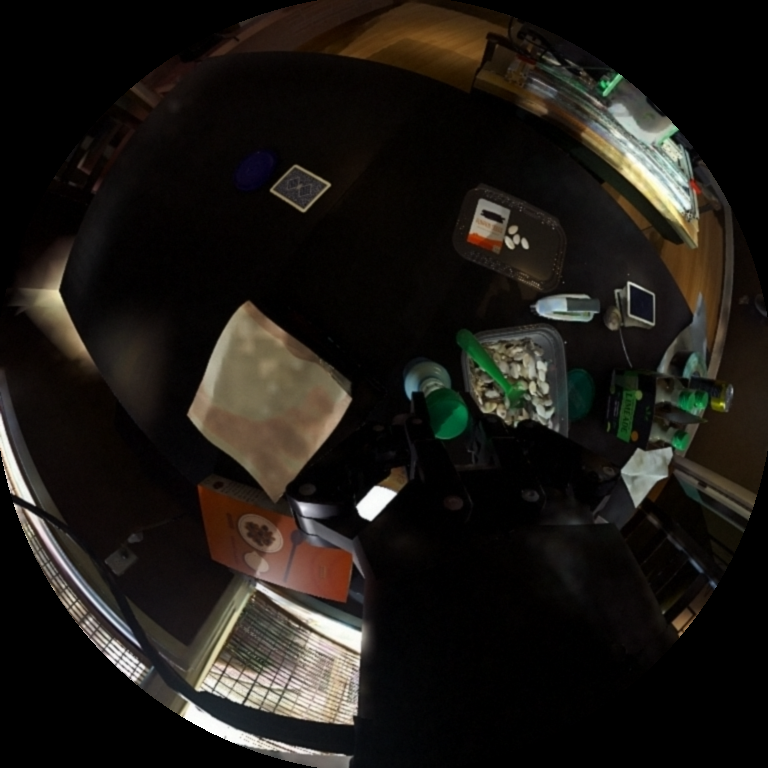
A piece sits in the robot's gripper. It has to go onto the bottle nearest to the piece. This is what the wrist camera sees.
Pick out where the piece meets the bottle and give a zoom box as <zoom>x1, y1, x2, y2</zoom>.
<zoom>400, 340, 500, 440</zoom>
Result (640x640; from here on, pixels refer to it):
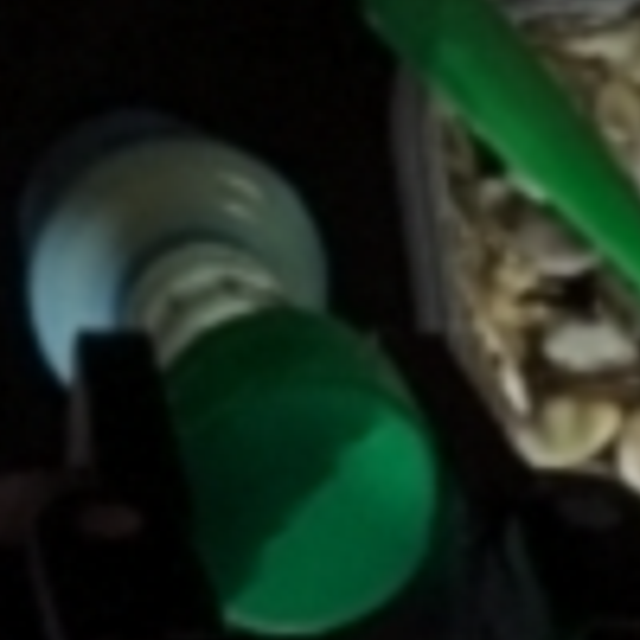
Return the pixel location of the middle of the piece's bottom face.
(271, 430)
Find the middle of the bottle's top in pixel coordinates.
(237, 373)
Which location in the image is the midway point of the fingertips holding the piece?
(251, 419)
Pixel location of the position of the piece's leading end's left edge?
(141, 430)
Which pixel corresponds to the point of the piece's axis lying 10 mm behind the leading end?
(290, 472)
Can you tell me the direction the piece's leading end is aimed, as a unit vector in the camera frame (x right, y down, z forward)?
[0.03, -0.30, 0.95]
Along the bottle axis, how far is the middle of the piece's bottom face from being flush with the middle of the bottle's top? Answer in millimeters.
Can't tell exactly from nearly end-on: probably 32 to 54 mm. A look from the side would help.
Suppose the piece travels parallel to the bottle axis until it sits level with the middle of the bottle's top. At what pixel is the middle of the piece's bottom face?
(213, 343)
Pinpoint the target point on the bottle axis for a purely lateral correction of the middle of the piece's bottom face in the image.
(301, 467)
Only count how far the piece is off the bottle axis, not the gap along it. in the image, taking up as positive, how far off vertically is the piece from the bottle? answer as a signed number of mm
+3.7 mm
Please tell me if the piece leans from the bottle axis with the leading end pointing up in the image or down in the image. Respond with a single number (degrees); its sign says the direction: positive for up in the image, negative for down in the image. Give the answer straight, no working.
9
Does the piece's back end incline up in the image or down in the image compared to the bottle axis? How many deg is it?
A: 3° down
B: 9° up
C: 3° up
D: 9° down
D
